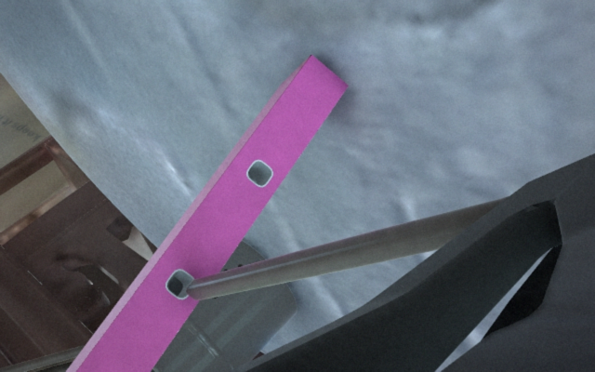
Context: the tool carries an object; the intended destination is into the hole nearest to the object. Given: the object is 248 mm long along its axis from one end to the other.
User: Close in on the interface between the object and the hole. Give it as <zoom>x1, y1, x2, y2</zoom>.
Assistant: <zoom>150, 250, 250, 350</zoom>
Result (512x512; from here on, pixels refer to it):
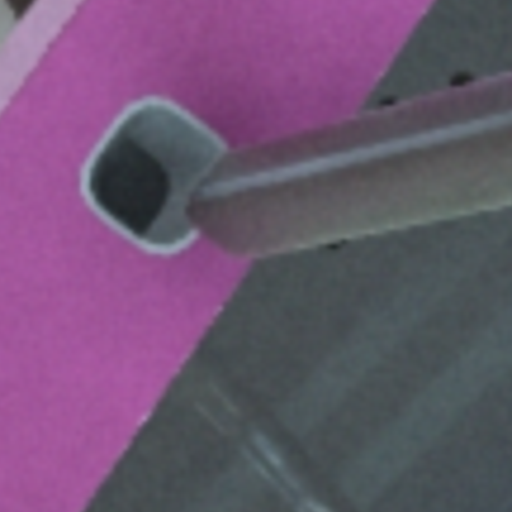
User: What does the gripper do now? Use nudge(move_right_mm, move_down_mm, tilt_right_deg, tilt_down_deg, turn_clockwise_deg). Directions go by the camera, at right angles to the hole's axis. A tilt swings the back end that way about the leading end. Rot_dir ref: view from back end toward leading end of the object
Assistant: nudge(-3.9, -1.9, -8, 2, 0)
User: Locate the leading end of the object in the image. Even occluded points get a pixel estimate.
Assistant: (232, 206)
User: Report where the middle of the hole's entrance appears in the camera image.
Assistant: (158, 175)
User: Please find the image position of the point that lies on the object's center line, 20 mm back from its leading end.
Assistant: (366, 173)
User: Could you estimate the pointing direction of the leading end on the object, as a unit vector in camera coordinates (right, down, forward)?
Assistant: [-0.50, 0.22, 0.84]
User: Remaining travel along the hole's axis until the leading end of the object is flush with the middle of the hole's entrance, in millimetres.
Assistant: Unclear from nearly end-on: about 0 to 23 mm. A side view would help.
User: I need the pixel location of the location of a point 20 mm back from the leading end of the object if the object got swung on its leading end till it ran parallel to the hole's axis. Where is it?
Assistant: (315, 184)
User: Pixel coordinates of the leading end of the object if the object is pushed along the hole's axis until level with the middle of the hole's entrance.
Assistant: (220, 209)
